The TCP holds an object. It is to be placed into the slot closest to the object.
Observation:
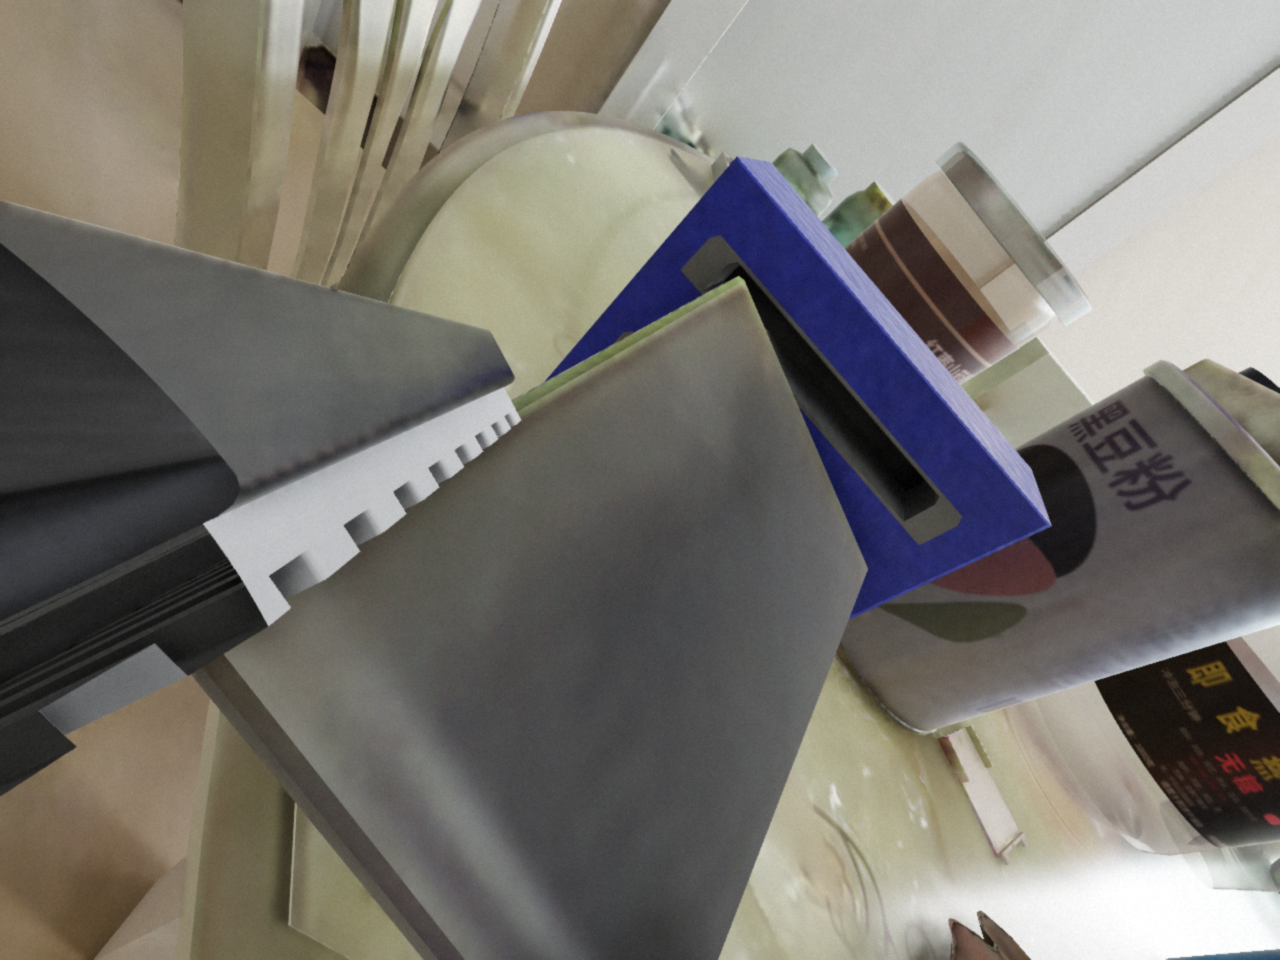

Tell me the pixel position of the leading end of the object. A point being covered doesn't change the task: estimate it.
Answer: (797, 436)
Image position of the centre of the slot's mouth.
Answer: (821, 394)
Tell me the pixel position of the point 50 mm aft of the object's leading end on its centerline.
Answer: (695, 572)
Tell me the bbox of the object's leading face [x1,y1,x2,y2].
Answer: [716, 273, 871, 573]
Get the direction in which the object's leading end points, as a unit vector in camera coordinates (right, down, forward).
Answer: [0.51, -0.47, 0.72]
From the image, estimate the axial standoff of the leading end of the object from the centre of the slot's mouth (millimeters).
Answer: 19 mm
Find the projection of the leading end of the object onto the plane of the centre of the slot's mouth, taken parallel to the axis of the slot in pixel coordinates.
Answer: (812, 409)
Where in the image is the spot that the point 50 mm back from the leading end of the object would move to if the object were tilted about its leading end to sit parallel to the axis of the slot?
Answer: (732, 557)
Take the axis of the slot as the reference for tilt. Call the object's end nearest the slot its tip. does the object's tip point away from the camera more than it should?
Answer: no
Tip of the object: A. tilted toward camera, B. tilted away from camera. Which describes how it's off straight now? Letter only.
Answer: A
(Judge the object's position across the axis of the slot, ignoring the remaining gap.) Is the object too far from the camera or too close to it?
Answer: Too far from the camera, by 4 mm.
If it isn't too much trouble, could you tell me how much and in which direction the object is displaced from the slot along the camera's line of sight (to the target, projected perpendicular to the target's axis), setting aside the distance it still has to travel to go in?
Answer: 4 mm away from the camera
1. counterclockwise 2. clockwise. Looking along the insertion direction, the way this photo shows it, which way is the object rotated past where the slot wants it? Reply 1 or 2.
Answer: 2
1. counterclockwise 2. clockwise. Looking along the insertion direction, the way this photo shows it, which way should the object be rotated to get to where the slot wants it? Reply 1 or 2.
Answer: 1
